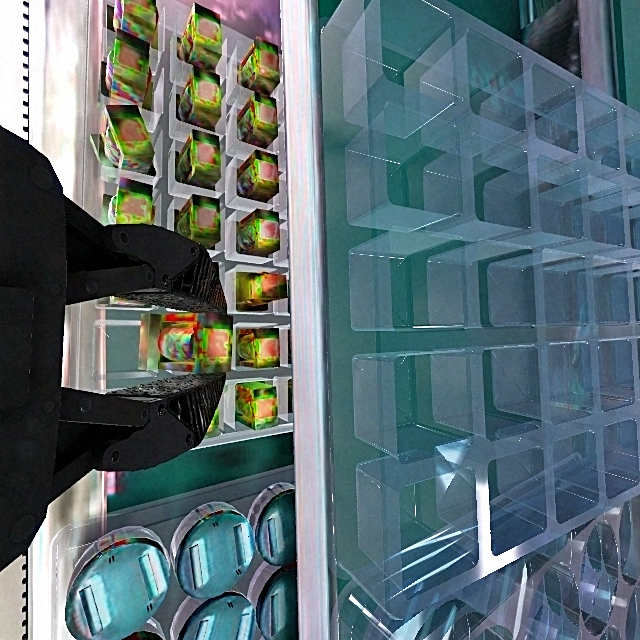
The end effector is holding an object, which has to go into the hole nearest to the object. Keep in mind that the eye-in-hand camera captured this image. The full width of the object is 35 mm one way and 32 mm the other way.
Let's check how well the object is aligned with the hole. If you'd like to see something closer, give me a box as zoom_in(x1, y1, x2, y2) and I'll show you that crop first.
zoom_in(70, 250, 260, 440)
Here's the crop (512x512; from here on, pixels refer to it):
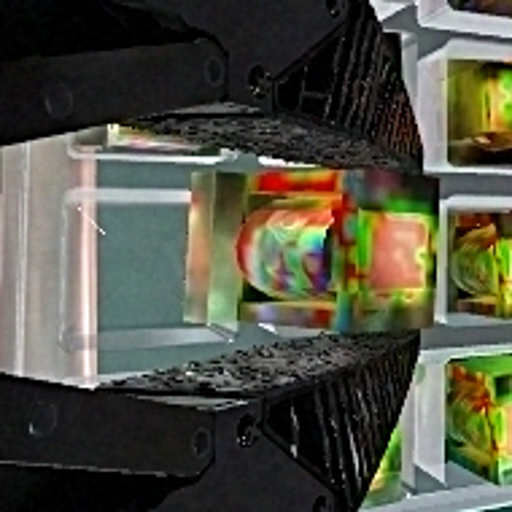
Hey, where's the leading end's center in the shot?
(249, 247)
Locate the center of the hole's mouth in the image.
(154, 268)
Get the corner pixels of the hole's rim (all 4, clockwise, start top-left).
(61, 187), (242, 190), (239, 342), (57, 354)
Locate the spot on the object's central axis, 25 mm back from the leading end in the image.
(317, 248)
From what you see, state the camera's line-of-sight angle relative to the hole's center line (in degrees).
5°
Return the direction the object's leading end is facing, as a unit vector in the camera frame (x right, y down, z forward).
[-0.84, 0.02, 0.55]
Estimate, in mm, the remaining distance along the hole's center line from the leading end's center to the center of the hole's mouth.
Can't tell exactly from nearly end-on: about 24 to 52 mm. A side view would settle it.
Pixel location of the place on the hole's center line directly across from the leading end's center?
(171, 272)
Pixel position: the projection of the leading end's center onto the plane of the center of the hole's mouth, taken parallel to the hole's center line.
(224, 246)
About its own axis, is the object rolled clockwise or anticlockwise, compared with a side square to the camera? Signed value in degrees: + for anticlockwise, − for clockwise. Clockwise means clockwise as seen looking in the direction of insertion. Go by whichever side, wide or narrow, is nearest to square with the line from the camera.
0
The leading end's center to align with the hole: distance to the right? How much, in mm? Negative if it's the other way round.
-16.1
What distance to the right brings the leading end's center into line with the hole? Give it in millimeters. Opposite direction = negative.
-16.1
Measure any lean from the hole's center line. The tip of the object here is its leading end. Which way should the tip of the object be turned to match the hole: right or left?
Right
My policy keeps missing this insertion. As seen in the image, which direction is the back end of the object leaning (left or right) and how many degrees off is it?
Right, 22 degrees
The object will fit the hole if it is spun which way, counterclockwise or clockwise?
counterclockwise
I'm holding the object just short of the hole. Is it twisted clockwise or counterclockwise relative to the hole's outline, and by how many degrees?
Clockwise, 2 degrees.
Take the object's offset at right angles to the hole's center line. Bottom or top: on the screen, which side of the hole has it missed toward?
top
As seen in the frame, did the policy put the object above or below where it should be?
Above
